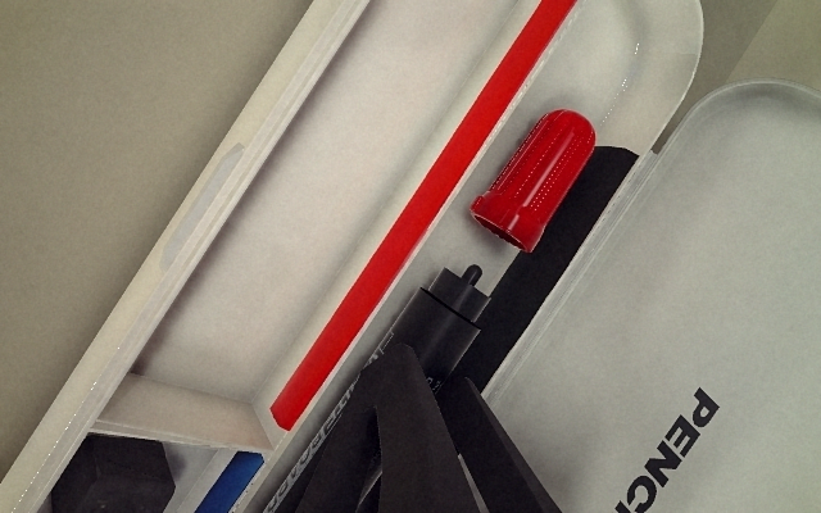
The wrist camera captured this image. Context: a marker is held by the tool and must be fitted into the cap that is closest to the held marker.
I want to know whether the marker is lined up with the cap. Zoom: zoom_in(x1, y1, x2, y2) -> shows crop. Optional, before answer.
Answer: zoom_in(320, 140, 540, 360)
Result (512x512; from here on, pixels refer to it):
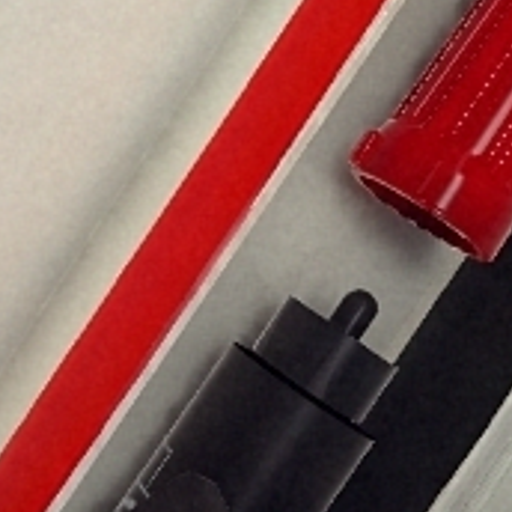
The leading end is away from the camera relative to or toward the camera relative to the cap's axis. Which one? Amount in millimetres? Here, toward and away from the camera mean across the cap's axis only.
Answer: Hard to tell from this view: probably between 9.0 mm toward and 2.0 mm away. I'd look again from closer, or from another side.
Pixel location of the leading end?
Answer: [370, 292]
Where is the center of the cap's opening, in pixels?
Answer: [418, 215]
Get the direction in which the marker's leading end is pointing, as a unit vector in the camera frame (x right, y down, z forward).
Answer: [0.57, -0.82, -0.02]
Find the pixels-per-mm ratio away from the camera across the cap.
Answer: 1.1
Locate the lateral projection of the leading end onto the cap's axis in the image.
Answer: [366, 290]
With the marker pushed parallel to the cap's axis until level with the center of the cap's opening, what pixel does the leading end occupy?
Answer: [422, 215]
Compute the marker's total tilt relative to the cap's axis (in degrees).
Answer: 0°
